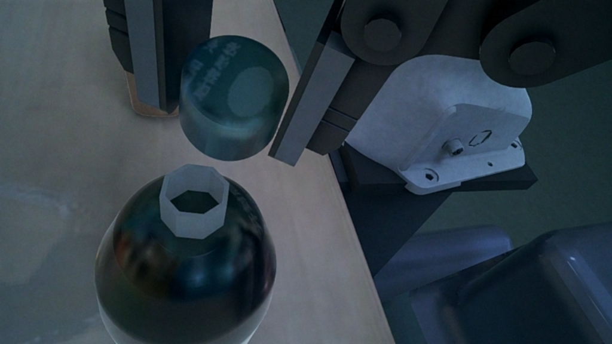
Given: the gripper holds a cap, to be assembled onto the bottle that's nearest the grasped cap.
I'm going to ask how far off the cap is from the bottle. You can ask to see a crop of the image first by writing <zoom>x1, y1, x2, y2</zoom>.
<zoom>90, 30, 330, 270</zoom>
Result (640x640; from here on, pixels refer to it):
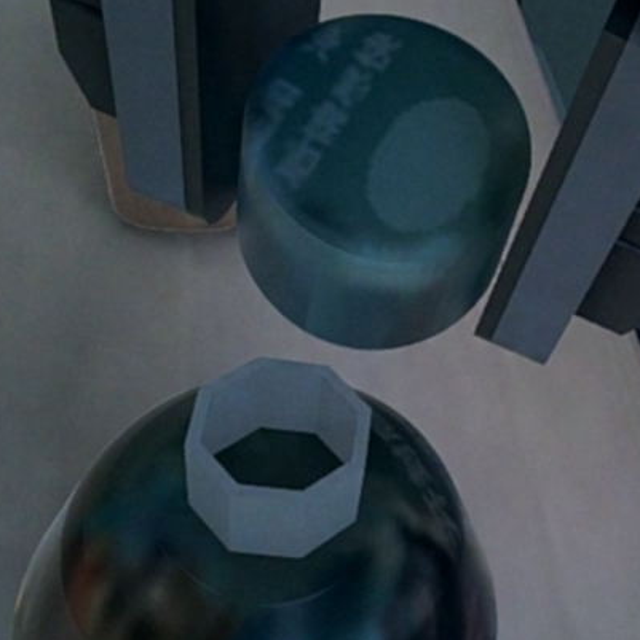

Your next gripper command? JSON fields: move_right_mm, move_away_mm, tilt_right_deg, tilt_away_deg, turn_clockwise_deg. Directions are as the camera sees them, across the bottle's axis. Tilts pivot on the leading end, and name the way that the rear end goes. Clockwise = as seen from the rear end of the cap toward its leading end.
{"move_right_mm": -7.0, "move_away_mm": -2.3, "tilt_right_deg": -1, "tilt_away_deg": 15, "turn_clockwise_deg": 0}

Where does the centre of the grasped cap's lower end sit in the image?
(373, 232)

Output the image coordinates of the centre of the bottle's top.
(281, 426)

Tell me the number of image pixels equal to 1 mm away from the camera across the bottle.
7.6

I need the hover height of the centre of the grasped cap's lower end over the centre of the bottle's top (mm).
28.1

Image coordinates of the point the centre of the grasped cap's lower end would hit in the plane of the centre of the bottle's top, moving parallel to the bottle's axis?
(348, 414)

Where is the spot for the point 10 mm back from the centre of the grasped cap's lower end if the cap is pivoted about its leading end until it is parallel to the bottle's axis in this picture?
(385, 146)

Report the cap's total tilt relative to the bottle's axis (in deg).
15
